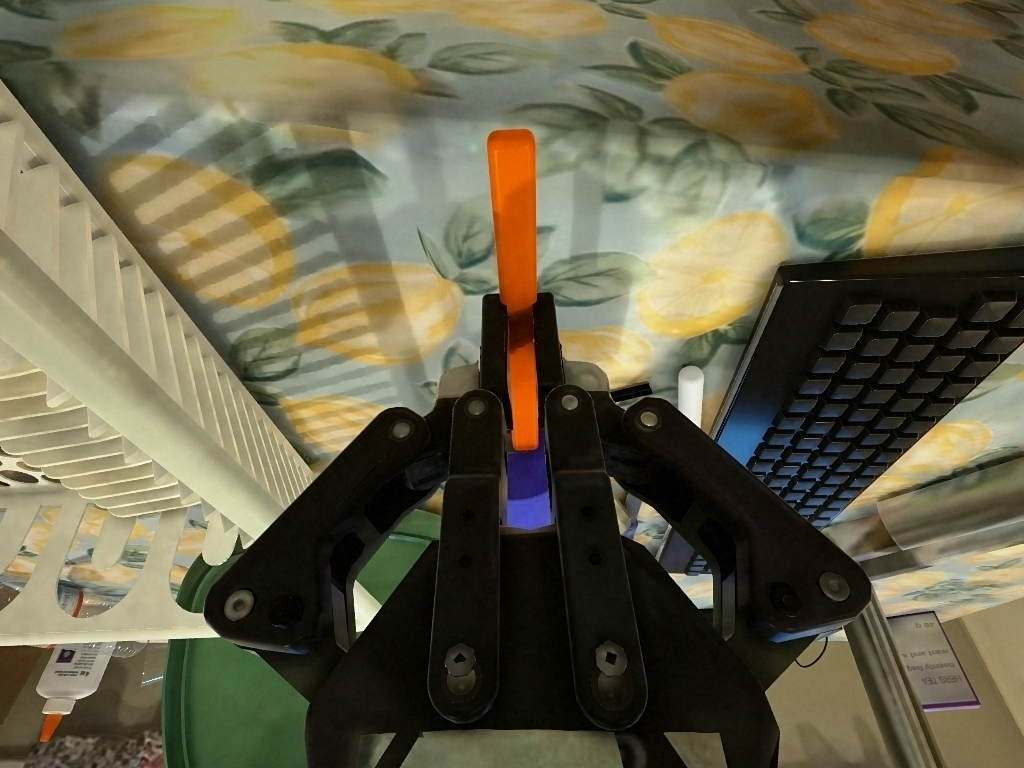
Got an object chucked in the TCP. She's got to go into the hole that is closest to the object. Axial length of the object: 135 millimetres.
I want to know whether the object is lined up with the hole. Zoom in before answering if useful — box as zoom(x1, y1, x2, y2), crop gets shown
zoom(460, 390, 560, 490)
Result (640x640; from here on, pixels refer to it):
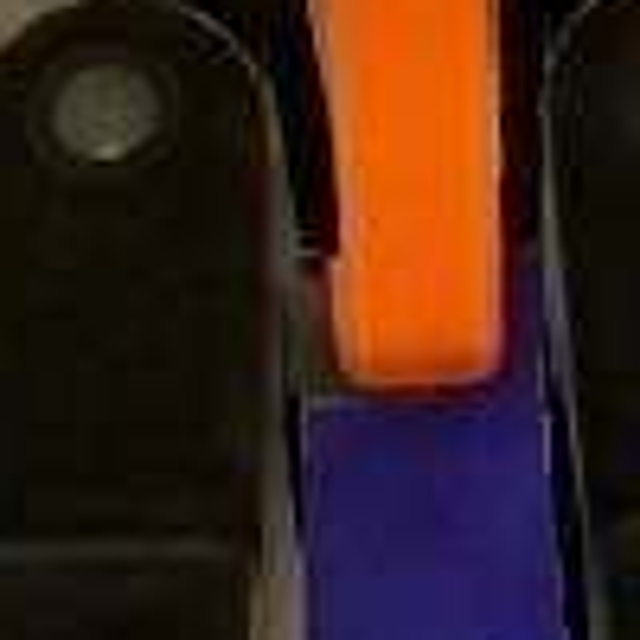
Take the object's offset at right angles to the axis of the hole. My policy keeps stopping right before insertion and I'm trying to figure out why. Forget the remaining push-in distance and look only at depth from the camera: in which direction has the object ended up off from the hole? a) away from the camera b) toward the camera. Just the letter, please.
b
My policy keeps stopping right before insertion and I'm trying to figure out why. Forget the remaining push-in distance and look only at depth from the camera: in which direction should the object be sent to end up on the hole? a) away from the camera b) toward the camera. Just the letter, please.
a
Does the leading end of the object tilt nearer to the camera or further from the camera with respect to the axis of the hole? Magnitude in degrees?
0°
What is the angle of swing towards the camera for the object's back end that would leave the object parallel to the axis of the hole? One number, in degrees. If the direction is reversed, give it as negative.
0
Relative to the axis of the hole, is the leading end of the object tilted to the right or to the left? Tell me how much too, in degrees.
0°
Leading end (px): [419, 354]
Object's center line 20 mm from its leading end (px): [412, 190]
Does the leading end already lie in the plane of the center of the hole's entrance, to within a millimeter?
Yes
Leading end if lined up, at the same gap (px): [350, 333]
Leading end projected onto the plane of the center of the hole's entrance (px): [420, 358]
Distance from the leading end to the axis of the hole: 5.0 mm
